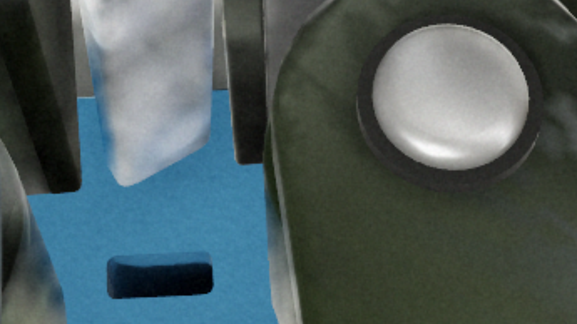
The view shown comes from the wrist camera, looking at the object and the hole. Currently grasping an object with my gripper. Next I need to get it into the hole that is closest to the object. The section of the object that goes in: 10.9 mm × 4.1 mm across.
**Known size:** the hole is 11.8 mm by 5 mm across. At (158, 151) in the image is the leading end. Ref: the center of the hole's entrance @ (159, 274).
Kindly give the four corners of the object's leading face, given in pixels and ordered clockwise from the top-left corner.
(102, 160), (193, 111), (213, 143), (122, 193)

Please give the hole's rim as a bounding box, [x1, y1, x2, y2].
[106, 250, 214, 299]

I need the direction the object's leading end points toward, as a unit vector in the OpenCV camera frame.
[0.07, 0.54, 0.84]

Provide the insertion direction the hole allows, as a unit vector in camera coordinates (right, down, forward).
[0.08, 0.52, 0.85]

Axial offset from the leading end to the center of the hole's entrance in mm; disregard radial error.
28.1 mm

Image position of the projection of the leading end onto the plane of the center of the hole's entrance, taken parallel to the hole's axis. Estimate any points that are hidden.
(174, 248)

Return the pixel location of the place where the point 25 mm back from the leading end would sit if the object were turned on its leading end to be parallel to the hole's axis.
(139, 37)

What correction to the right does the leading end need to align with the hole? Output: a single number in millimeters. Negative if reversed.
-2.1

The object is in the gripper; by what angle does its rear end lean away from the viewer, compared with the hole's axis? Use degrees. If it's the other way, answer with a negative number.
1

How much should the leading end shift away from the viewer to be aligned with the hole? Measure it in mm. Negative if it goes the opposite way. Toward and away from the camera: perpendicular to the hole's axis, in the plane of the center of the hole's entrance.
-2.6

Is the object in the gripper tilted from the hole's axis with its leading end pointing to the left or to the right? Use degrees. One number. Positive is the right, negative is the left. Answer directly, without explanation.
-1

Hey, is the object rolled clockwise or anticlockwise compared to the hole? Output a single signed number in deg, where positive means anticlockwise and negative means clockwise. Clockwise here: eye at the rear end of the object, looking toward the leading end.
27

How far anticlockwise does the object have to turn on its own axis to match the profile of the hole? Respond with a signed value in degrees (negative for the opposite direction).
-27
